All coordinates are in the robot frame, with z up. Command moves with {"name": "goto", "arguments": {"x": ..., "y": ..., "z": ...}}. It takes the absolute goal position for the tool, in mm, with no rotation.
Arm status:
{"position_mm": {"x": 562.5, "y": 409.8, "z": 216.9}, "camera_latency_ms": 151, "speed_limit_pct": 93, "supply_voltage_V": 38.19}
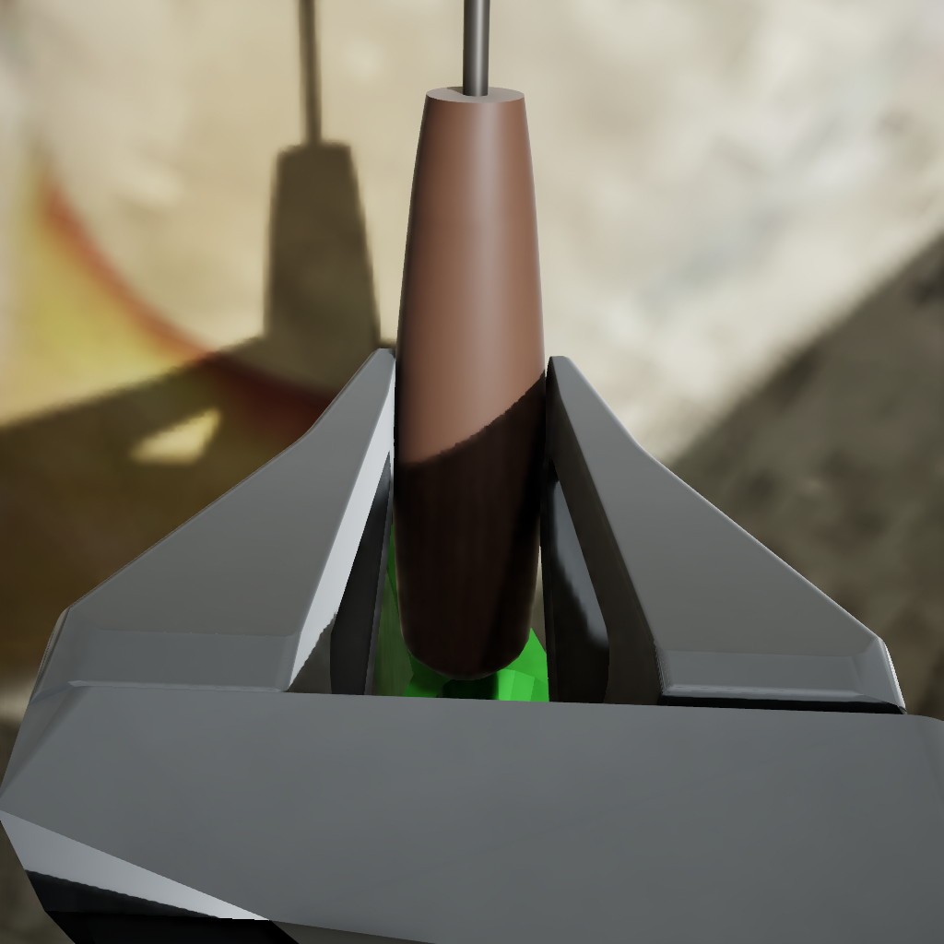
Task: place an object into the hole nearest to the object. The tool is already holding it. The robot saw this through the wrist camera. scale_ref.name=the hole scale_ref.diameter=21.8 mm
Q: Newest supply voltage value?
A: 38.19 V

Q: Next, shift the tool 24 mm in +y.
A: {"name": "goto", "arguments": {"x": 562.5, "y": 433.8, "z": 216.9}}
